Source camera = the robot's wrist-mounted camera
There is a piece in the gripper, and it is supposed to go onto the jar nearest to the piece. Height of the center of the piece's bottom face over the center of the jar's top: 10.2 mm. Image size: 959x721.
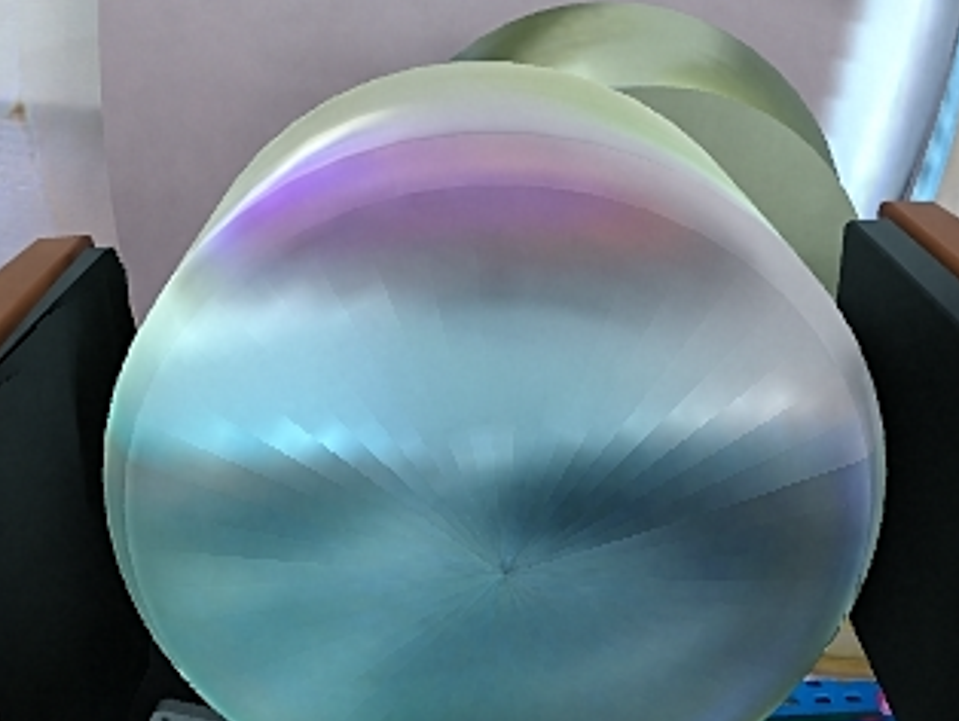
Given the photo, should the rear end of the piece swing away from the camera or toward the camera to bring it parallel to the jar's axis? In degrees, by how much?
Toward, 9 deg
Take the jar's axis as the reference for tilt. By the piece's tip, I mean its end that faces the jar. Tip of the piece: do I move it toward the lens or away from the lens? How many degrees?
Away from the lens, 9°
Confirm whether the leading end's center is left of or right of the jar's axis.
Left
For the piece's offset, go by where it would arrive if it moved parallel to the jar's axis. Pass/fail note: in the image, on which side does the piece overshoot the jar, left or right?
Left
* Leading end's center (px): (488, 387)
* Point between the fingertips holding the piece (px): (493, 400)
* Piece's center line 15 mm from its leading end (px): (494, 497)
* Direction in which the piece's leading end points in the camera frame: [-0.02, -0.40, 0.92]
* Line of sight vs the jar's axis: 17 deg
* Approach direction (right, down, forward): [0.01, -0.25, 0.97]
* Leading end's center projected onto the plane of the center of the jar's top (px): (488, 349)
